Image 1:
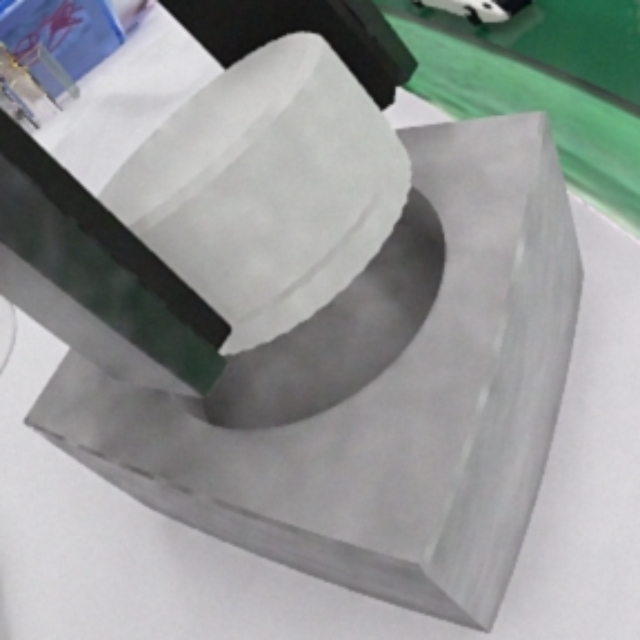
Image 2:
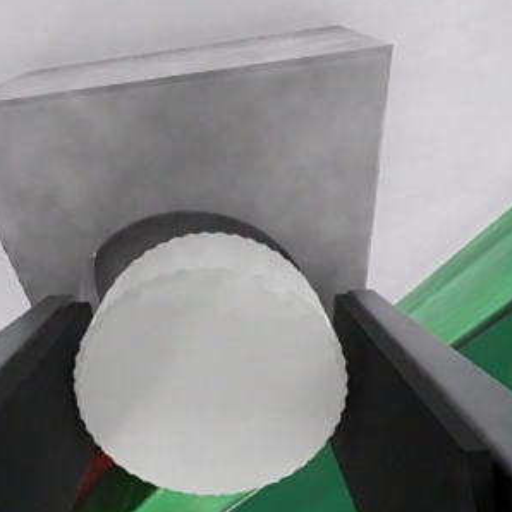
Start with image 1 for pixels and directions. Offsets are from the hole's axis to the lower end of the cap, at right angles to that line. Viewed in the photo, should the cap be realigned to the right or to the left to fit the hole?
Left
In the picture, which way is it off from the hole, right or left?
right
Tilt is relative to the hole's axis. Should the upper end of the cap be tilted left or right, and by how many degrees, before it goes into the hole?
Right, 5 degrees
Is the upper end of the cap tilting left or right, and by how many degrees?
Left, 5 degrees
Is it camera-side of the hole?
No.
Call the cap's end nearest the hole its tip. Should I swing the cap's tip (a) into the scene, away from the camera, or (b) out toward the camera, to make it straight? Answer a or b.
a
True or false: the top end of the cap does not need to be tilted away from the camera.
True
